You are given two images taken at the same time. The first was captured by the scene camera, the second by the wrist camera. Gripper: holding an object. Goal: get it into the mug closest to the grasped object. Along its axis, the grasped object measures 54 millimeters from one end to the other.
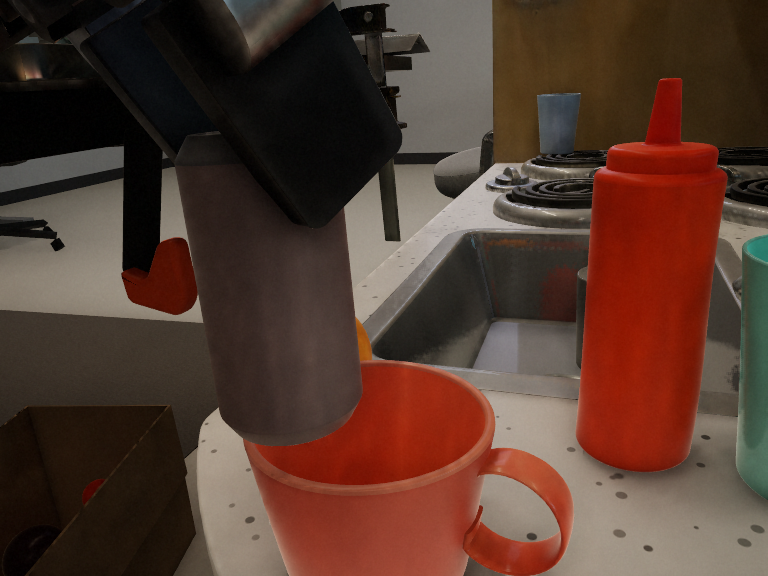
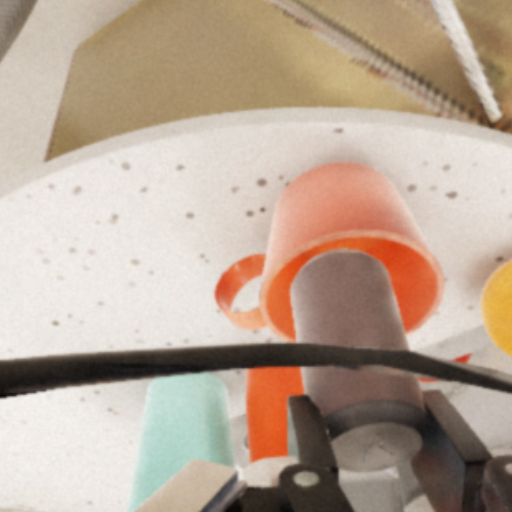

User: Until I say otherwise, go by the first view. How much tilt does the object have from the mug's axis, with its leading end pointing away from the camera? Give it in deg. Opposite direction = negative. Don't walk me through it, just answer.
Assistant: -2
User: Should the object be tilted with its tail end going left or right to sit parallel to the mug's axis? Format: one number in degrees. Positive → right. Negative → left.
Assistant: +1
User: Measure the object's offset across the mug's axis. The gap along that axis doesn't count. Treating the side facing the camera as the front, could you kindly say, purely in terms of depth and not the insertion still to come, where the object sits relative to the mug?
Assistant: In front of it
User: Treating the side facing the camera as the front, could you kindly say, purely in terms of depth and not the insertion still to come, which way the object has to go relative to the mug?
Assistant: Toward the back
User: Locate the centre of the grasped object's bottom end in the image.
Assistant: (294, 414)
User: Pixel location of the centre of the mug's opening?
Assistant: (369, 414)
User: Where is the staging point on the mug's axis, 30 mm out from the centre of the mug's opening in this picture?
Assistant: (359, 293)
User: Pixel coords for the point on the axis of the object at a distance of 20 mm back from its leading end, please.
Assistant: (281, 318)
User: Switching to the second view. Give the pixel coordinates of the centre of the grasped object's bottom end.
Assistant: (337, 278)
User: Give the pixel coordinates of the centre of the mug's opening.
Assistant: (350, 299)
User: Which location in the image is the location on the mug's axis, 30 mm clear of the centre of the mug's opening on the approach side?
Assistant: (363, 376)
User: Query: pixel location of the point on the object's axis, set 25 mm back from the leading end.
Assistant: (352, 348)
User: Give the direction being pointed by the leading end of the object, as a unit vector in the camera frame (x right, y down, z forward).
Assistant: [-0.05, -0.76, 0.65]
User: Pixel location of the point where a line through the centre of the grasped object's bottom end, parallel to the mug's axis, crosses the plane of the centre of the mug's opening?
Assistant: (332, 246)
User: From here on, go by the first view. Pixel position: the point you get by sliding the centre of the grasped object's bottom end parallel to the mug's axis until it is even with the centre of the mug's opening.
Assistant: (301, 470)
